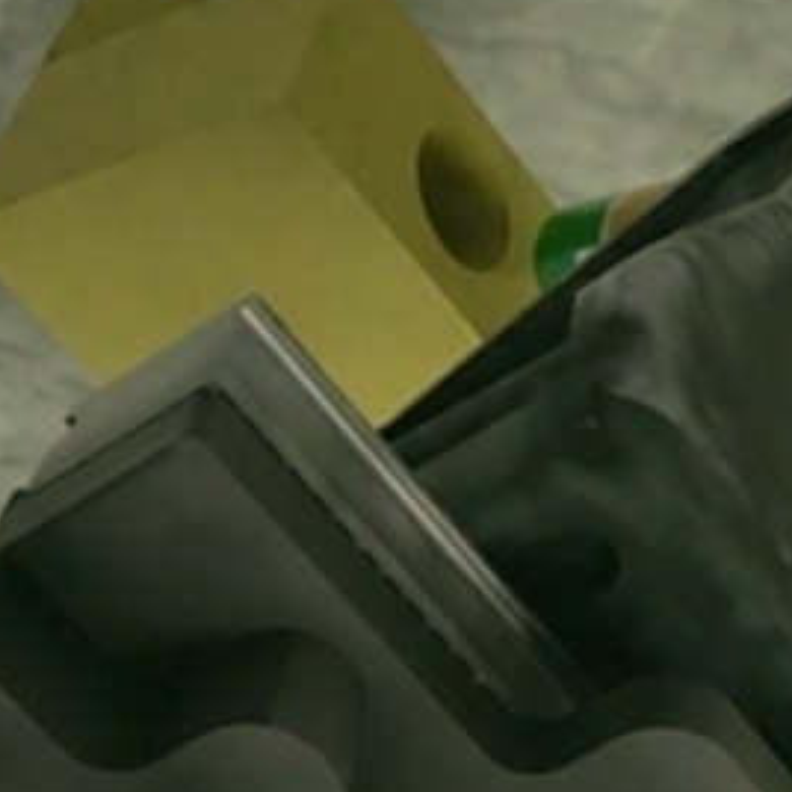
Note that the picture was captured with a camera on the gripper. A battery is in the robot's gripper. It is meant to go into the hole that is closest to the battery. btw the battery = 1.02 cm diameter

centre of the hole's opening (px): [464, 199]
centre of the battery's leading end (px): [567, 267]
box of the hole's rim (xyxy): [416, 125, 510, 273]
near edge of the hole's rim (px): [424, 211]
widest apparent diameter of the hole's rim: 156 px
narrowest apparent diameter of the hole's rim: 81 px
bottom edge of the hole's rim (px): [490, 272]
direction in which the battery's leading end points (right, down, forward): [-0.74, 0.12, 0.66]
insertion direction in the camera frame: [-0.88, 0.26, 0.39]
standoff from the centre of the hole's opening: 7.7 mm
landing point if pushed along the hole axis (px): [493, 292]

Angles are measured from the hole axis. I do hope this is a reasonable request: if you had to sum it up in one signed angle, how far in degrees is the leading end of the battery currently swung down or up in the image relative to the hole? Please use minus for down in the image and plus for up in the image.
+3°

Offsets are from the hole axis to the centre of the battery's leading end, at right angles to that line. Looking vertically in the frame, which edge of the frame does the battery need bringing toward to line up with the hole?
The top edge

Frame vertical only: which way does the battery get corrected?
Toward the top

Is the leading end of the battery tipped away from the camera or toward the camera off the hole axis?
away

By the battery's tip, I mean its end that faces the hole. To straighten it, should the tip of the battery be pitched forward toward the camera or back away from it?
The tip should be pitched forward toward the camera.
